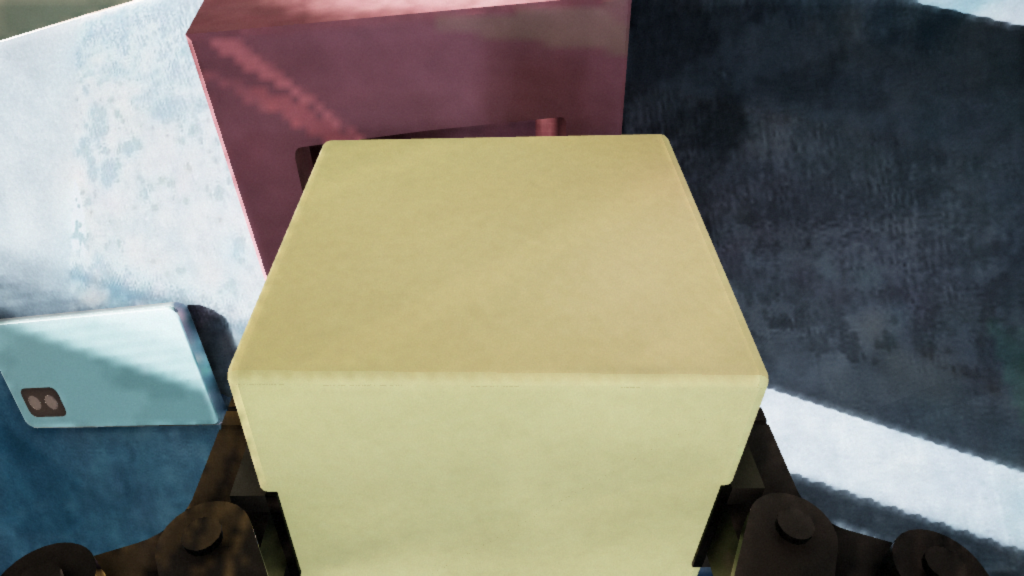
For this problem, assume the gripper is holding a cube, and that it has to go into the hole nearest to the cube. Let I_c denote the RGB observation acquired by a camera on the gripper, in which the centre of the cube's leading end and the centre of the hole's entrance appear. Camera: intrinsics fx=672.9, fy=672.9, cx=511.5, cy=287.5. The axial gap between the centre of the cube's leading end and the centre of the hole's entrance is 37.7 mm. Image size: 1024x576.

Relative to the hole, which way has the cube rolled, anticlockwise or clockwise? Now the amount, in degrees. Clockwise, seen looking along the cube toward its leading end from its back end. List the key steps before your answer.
Across its leading end, its midline runs from (337, 275) to (643, 272)
Matched to the hole, that would run from (338, 281) to (644, 266)
So it's rolled about 3° clockwise
So: clockwise, 3°

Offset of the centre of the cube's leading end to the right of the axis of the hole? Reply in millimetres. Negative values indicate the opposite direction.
10.9

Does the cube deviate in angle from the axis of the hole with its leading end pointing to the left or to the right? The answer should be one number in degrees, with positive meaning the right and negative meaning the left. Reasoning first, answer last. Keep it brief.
Leading end at (492, 273)
50 mm back along its center line: (497, 438)
If it were straight, that would be at (541, 432)
The difference has a component of 44.7 px to the left
At about 5.46 px/mm, that's 44.7 / 5.46 = 8.2 mm
Its back end leans asin(8.2 / 50) = 9° that way, so its leading end points to the right
So: 9

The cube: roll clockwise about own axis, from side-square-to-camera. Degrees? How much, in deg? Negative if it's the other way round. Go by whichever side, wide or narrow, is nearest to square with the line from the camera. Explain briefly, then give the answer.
Across its leading end, its midline runs from (337, 275) to (643, 272)
Square to the camera, that would run from (338, 278) to (643, 269)
So it's rolled about 1° clockwise
So: 1

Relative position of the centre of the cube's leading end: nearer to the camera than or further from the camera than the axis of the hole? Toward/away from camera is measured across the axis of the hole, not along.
nearer

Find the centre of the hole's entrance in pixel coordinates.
(442, 247)

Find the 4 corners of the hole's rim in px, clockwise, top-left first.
(284, 147), (566, 114), (562, 321), (339, 358)

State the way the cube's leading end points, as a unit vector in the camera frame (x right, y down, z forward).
[-0.04, -0.62, 0.79]

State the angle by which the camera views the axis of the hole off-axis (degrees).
34°

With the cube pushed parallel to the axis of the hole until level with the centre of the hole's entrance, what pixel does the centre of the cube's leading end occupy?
(467, 196)
